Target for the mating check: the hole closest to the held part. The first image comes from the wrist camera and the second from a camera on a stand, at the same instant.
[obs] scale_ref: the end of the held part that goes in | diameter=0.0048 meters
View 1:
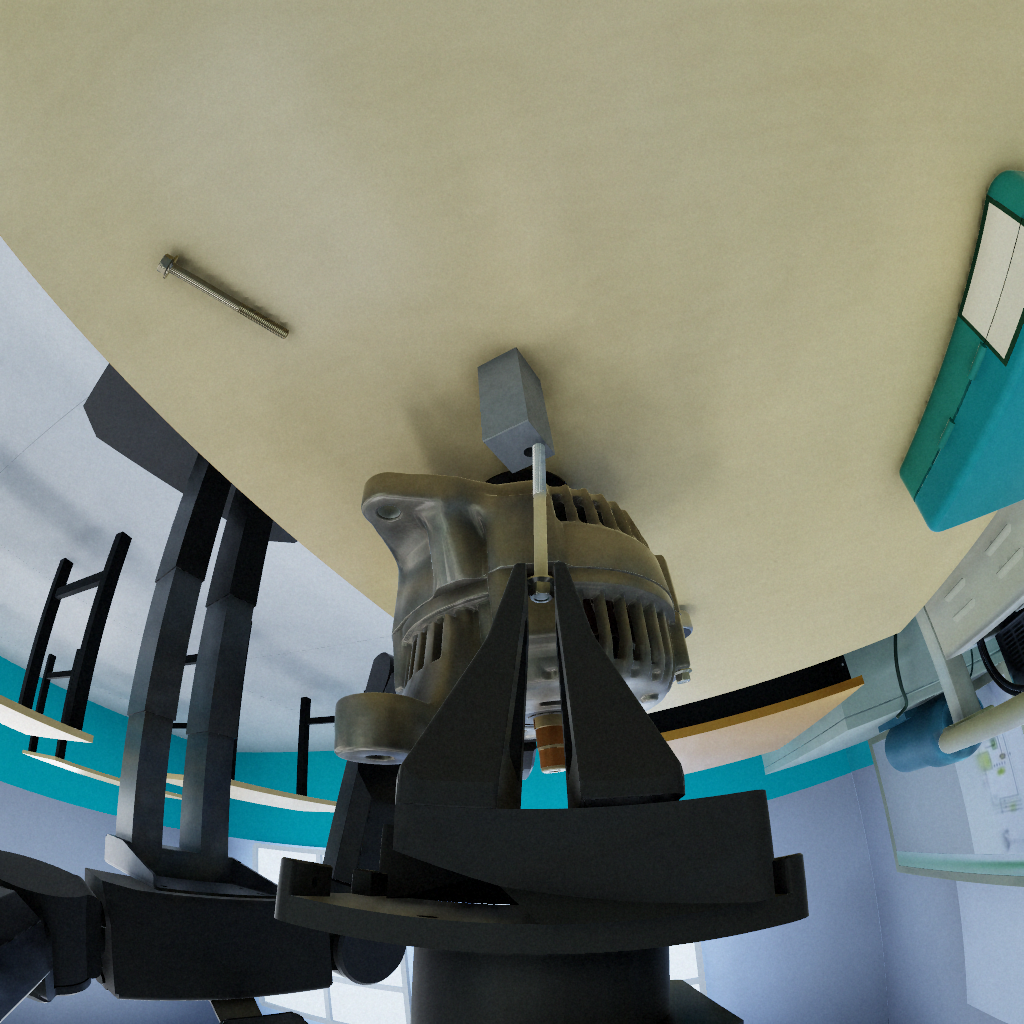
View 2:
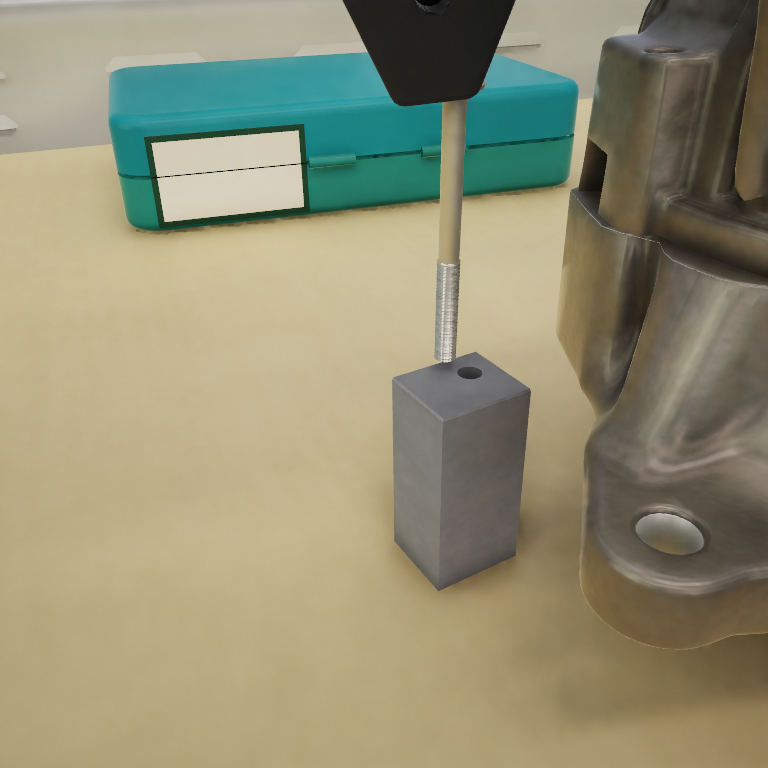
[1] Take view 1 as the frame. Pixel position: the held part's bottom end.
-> [538, 446]

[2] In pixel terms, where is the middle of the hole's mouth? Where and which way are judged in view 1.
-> [530, 452]

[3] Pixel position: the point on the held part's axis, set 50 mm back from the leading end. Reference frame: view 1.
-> [540, 559]

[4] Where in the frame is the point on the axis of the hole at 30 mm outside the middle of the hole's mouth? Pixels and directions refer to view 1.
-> [540, 513]

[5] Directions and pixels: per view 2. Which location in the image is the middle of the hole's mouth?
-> [469, 372]

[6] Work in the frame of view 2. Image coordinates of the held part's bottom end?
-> [445, 358]

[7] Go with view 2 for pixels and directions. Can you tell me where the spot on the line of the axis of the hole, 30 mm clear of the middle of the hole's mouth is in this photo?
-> [475, 242]

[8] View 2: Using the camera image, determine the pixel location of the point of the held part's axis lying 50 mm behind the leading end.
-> [453, 133]

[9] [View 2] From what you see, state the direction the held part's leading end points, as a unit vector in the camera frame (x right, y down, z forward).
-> [0.02, 0.80, 0.60]

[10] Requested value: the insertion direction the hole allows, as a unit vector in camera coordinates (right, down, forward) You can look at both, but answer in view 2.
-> [0.02, 0.86, 0.51]

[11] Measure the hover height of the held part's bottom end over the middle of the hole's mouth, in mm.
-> 2.2 mm

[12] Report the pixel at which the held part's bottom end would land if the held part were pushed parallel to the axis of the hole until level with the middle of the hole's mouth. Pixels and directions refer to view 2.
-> [444, 367]

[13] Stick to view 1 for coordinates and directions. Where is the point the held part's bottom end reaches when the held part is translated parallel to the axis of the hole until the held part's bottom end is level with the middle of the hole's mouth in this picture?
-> [537, 442]

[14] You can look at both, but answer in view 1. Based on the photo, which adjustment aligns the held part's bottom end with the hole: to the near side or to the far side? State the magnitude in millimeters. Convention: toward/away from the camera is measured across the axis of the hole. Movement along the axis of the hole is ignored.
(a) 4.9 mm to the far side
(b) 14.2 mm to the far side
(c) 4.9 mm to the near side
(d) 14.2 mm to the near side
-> a

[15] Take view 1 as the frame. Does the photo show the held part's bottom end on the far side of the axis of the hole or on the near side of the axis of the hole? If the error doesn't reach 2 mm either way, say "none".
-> Near side

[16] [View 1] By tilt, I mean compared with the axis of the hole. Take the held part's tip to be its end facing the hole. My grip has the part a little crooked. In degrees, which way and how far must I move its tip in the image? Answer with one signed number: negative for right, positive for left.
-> 6°

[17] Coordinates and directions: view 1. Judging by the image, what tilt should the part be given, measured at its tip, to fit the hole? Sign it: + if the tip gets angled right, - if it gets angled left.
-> -6°

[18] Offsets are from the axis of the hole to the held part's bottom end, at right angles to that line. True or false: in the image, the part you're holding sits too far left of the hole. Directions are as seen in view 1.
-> False

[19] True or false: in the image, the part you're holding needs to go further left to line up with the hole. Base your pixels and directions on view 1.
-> True
